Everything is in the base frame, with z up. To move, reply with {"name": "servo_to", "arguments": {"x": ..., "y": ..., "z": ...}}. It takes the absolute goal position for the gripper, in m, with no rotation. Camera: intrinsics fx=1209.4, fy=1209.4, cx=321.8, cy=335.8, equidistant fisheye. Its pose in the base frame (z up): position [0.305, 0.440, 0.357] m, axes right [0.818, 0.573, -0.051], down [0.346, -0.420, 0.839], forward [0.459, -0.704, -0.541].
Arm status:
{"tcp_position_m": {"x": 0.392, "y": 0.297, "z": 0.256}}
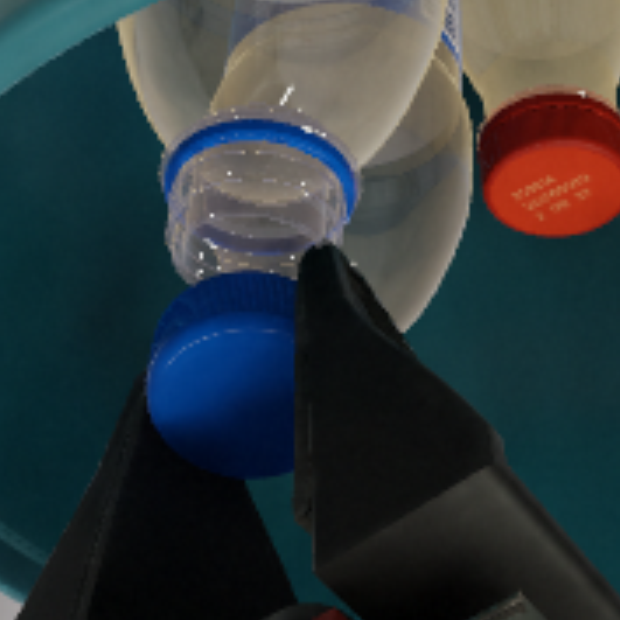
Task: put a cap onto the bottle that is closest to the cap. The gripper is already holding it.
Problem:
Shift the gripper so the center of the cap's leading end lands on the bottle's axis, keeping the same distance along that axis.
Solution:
{"name": "servo_to", "arguments": {"x": 0.387, "y": 0.304, "z": 0.256}}
